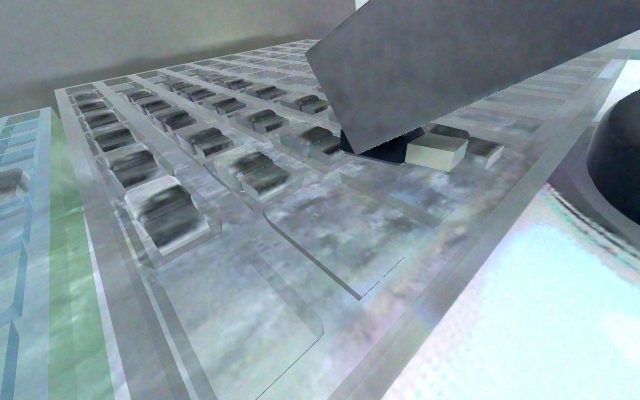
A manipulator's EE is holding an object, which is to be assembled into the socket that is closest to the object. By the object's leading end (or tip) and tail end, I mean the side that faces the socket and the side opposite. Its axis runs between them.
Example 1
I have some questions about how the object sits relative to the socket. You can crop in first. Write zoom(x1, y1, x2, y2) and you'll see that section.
zoom(300, 30, 560, 290)
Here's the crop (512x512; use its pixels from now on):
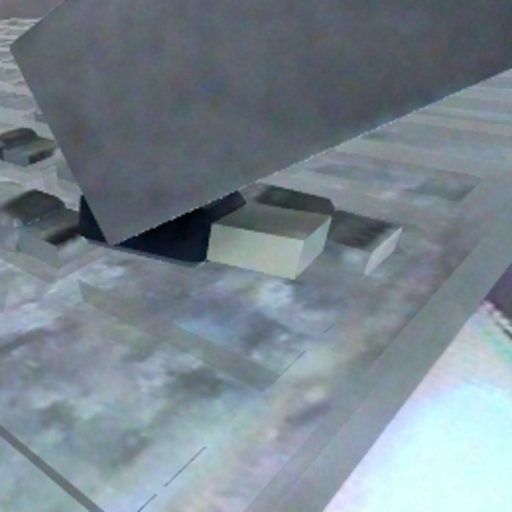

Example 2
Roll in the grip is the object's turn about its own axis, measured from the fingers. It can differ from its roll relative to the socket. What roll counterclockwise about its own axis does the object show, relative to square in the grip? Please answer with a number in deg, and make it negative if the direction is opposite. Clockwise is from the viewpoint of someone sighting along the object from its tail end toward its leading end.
-18

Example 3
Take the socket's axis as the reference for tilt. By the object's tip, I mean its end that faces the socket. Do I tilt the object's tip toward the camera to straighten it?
No.

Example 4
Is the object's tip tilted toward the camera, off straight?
Yes.

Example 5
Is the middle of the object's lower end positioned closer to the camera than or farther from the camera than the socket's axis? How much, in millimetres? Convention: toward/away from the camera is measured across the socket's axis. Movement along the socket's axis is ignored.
Closer, 3 mm

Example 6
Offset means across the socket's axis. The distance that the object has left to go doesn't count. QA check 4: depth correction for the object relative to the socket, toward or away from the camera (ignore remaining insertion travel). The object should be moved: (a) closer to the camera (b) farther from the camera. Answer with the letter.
b

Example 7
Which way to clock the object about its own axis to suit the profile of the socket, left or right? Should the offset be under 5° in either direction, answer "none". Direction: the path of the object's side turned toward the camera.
Left

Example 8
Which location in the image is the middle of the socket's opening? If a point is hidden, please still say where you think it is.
(200, 286)

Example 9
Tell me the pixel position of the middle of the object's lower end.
(191, 250)

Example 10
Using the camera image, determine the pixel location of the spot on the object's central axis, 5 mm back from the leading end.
(196, 212)

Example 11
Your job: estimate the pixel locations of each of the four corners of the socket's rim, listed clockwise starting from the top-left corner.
(68, 274), (148, 229), (355, 301), (279, 374)

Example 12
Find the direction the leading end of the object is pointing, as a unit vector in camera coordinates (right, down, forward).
[0.00, 0.88, 0.48]

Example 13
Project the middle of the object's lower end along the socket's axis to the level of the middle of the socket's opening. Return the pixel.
(186, 295)
